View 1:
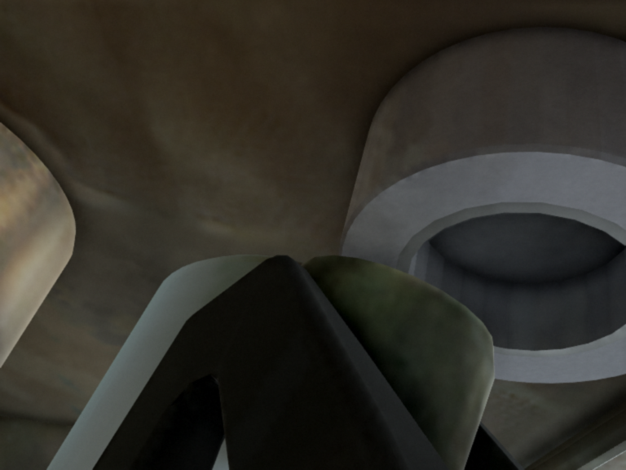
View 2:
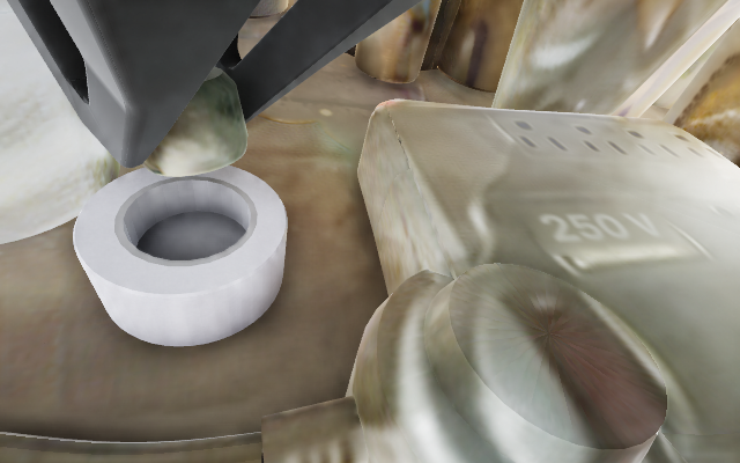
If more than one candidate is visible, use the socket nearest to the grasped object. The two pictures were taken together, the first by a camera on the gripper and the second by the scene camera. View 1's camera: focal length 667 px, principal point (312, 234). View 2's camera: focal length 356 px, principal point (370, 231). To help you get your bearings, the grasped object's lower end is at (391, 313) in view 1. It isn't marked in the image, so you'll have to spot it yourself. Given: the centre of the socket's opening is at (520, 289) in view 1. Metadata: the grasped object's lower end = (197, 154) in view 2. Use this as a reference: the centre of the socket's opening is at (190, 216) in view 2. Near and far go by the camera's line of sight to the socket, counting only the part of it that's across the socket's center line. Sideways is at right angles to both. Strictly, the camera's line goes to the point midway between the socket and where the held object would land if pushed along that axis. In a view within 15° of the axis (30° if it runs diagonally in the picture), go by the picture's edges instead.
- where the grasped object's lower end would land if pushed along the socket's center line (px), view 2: (200, 177)
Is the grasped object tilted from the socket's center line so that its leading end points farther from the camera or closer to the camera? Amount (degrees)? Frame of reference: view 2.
14° closer
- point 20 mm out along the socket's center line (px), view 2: (176, 136)
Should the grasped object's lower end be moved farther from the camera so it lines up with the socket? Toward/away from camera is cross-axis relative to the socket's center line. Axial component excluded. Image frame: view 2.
no
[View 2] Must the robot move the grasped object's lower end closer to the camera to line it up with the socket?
yes
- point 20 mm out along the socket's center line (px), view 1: (515, 463)
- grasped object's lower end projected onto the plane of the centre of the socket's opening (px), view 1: (400, 264)
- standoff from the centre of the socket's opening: 6.7 mm
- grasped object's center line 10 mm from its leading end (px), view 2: (183, 111)
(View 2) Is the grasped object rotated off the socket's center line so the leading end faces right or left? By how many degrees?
9° right
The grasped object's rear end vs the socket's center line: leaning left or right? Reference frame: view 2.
left
